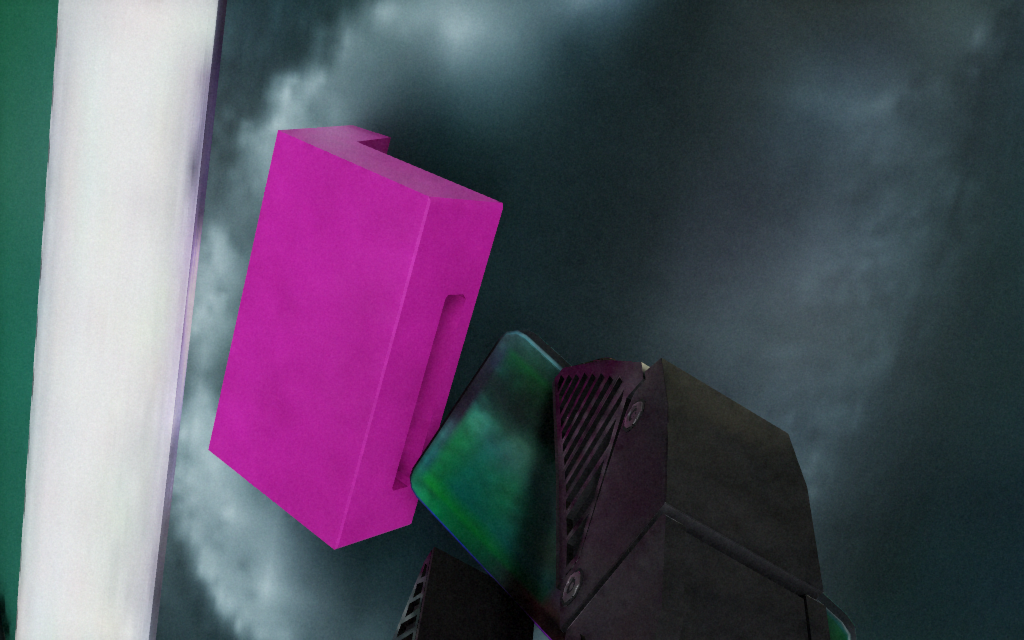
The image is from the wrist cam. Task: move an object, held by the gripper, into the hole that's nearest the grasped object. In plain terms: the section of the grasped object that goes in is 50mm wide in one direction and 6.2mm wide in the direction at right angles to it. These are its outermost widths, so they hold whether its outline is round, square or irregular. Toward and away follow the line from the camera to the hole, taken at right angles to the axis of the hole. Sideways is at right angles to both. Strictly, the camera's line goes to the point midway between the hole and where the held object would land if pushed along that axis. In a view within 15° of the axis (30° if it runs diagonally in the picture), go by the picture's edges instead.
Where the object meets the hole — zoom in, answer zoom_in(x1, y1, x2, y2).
zoom_in(290, 220, 700, 630)
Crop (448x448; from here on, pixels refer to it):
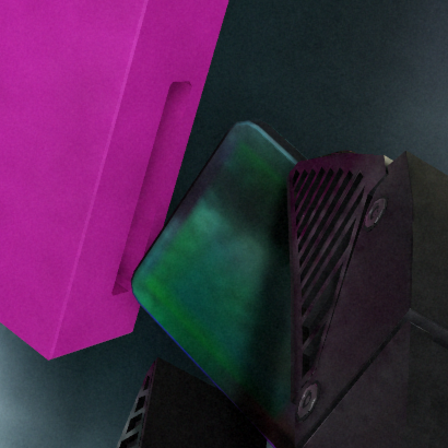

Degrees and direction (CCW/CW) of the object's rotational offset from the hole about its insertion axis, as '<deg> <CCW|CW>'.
3 CW

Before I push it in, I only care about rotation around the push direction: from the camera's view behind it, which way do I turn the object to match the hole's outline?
Counterclockwise

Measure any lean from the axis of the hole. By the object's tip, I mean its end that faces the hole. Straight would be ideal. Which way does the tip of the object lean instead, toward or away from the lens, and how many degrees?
Toward the lens, 12°

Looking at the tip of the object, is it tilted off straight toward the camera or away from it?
Toward

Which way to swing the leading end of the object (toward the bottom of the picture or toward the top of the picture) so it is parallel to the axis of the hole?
down

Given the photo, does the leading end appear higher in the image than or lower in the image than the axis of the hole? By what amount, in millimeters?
higher, 2 mm

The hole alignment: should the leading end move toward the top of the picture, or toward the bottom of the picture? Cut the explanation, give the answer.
down
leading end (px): [186, 200]
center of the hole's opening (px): [151, 190]
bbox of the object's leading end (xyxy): [125, 115, 250, 281]
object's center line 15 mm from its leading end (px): [234, 247]
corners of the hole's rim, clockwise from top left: [171, 81], [193, 81], [133, 289], [110, 296]
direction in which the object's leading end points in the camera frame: [-0.69, -0.62, 0.37]
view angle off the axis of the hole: 55°
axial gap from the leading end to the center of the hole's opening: 9 mm
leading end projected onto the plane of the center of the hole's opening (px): [156, 182]
